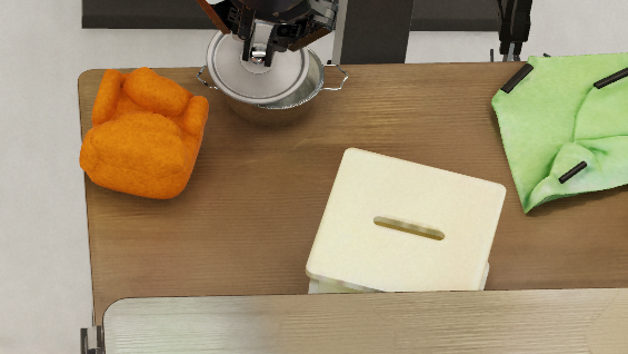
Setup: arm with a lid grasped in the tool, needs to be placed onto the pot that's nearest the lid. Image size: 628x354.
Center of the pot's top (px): (273, 71)
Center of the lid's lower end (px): (256, 62)
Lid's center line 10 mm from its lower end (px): (257, 57)
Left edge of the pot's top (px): (221, 65)
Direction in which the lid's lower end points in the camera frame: [-0.05, 0.50, 0.87]
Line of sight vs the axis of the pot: 45 degrees
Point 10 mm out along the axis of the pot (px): (273, 63)
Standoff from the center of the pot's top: 16.2 mm
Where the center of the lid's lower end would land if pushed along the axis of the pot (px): (255, 74)
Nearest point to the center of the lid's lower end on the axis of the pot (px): (274, 59)
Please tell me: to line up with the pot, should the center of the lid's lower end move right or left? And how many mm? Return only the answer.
Right, 16.4 mm
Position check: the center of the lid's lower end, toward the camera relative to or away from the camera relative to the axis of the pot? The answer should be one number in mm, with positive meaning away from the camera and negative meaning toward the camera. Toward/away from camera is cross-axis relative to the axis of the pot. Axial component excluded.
-7.7
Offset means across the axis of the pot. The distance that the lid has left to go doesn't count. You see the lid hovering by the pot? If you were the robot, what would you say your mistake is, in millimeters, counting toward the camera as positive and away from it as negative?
+7.7 mm
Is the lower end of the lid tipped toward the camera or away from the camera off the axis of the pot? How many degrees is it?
Away, 13 degrees
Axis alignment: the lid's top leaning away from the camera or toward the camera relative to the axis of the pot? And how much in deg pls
Toward, 13 degrees
